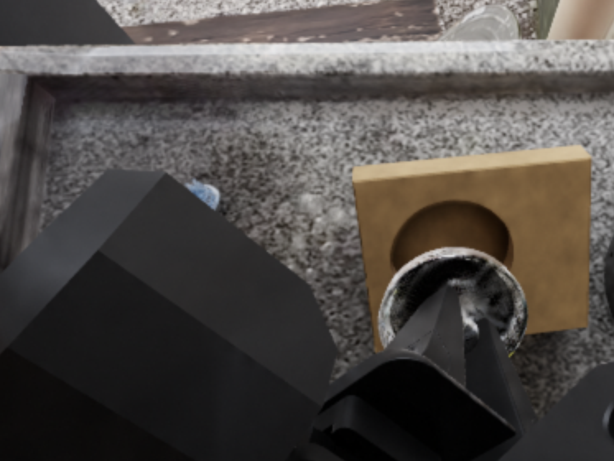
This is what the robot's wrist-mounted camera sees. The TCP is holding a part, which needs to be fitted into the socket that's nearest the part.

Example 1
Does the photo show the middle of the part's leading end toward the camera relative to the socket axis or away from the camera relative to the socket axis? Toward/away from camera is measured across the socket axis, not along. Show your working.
Leading end at (451, 307), socket at (452, 257)
Gap along the axis ≈ 44.8 mm
Pushed straight in, it lands at (438, 243)
Its miss has a component of 16.6 px toward the camera
Scale that way ≈ 2.39 px/mm
Offset = 16.6 / 2.39 = 6.9 mm
Final answer: toward
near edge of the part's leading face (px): (437, 247)
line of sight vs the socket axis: 28°
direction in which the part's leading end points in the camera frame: [-0.13, -0.39, 0.91]
